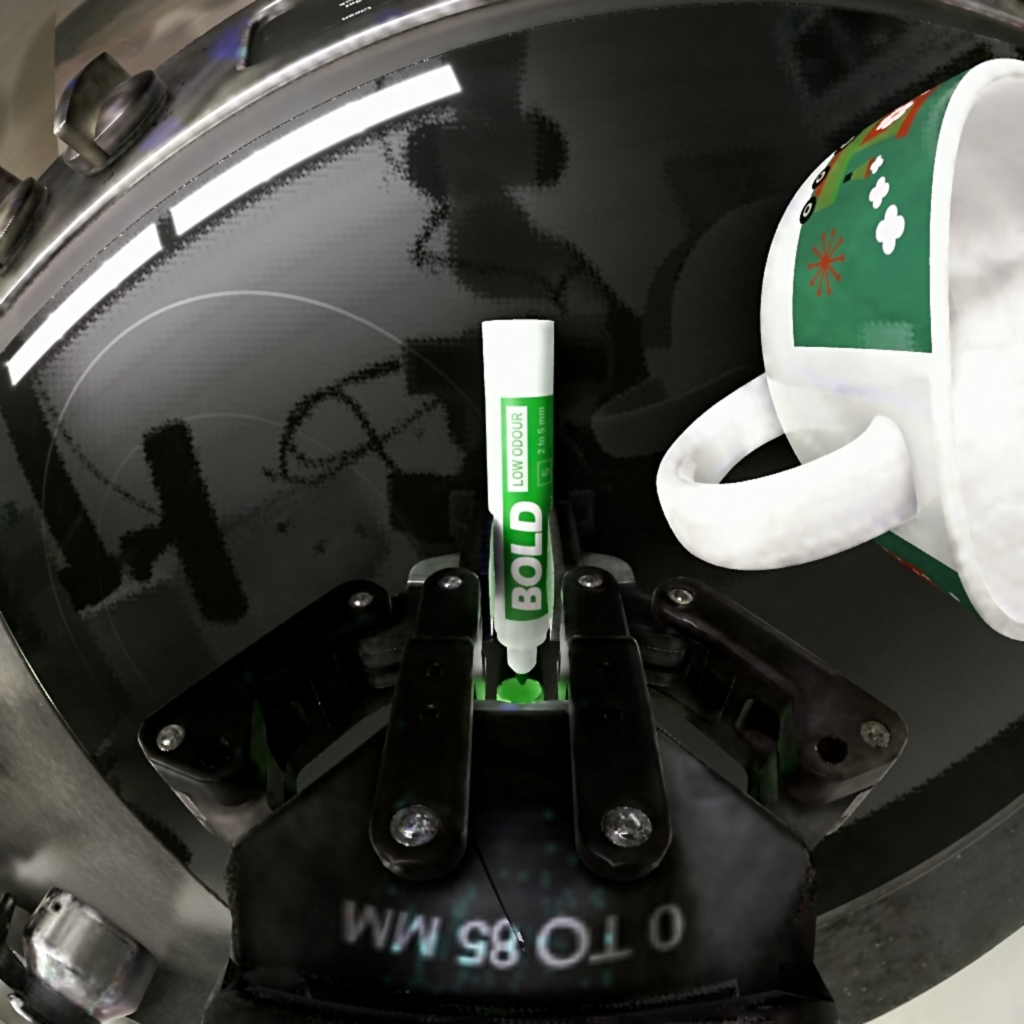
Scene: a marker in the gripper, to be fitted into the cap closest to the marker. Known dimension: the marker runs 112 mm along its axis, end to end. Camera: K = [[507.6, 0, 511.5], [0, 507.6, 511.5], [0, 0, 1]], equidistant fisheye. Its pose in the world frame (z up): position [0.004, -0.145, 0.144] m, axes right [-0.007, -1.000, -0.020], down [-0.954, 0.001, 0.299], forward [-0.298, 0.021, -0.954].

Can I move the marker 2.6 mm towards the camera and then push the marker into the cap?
Yes. It's already straight, so go ahead.
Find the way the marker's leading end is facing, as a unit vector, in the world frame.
[-1.00, -0.01, -0.03]
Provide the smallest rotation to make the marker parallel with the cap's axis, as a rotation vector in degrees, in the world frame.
[0, 2, 0]
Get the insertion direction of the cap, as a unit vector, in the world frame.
[-1.00, 0.00, 0.00]
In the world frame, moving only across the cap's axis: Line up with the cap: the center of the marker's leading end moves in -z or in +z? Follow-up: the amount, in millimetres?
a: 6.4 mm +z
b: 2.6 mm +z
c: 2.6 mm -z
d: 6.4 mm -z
b
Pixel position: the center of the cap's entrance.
(520, 690)
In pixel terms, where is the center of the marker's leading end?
(522, 683)
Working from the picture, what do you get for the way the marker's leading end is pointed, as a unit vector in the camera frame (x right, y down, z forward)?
[0.02, 0.94, 0.33]
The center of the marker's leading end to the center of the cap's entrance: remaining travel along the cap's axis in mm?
0.8 mm
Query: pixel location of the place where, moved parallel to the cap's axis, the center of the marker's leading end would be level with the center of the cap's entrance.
(522, 685)
